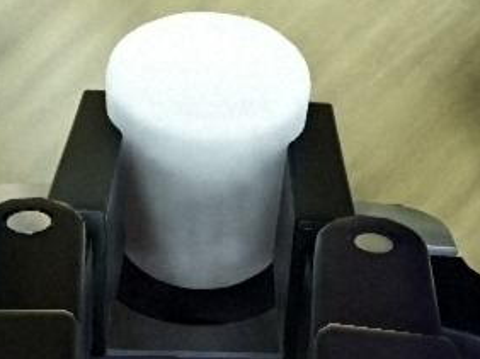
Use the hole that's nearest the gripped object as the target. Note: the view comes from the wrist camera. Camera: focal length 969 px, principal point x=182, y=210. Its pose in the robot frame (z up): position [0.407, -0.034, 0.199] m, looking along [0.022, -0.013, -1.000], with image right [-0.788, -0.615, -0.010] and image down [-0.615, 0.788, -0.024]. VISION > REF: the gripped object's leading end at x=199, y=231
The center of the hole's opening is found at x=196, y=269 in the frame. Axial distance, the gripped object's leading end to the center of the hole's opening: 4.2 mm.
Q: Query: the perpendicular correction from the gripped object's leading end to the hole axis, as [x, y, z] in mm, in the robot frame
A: [-1.1, 2.0, 4.0]

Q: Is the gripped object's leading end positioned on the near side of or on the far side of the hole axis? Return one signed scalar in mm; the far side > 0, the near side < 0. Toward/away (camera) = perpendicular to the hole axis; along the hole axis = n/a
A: 4.6

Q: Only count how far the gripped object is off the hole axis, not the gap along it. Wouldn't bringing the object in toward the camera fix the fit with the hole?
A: Yes

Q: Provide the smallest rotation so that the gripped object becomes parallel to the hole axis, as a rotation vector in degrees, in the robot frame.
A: [13, 9, 0]

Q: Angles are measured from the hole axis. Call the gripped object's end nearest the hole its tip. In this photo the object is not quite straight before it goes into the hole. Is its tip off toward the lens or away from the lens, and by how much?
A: Away from the lens, 16°

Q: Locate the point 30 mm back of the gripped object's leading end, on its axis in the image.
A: x=207, y=77

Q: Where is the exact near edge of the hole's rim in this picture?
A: x=193, y=325

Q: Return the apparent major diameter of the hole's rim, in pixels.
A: 194 px

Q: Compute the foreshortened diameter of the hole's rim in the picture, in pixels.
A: 102 px

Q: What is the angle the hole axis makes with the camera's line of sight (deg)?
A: 58 degrees

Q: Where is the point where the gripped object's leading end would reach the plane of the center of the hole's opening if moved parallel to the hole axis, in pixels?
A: x=198, y=254
